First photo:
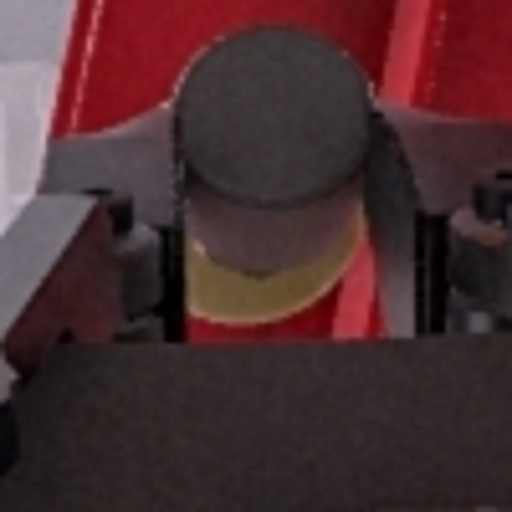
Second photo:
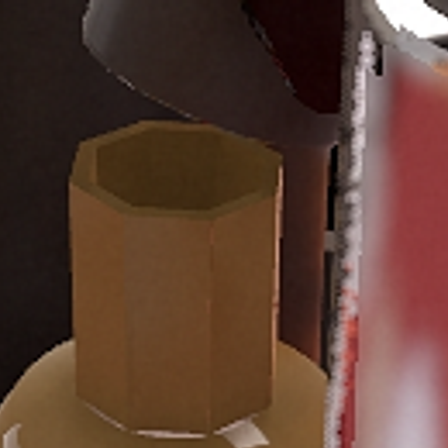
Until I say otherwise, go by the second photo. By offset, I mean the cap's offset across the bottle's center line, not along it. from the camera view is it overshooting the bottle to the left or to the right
to the right
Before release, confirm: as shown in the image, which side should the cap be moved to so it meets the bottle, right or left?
Left
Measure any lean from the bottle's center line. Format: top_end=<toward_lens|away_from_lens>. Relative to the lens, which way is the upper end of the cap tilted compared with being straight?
top_end=away_from_lens
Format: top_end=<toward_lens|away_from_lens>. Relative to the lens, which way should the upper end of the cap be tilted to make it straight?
top_end=toward_lens
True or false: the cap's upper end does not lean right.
false
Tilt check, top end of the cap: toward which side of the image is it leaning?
Right
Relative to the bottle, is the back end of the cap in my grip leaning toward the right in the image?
Yes
